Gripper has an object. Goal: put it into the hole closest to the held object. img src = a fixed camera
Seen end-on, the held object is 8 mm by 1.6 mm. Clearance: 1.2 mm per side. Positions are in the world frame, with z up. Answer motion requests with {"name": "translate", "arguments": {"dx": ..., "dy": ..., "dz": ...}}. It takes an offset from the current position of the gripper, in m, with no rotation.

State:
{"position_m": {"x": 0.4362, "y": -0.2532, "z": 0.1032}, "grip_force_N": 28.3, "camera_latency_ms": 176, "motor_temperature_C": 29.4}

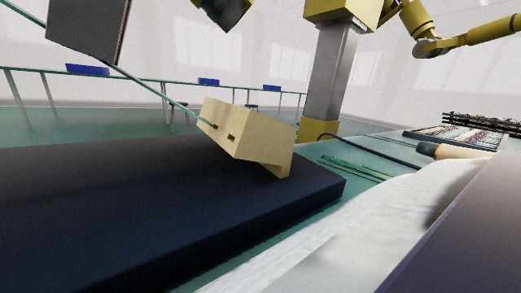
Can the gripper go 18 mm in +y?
{"name": "translate", "arguments": {"dx": 0.0000, "dy": 0.0180, "dz": 0.0000}}
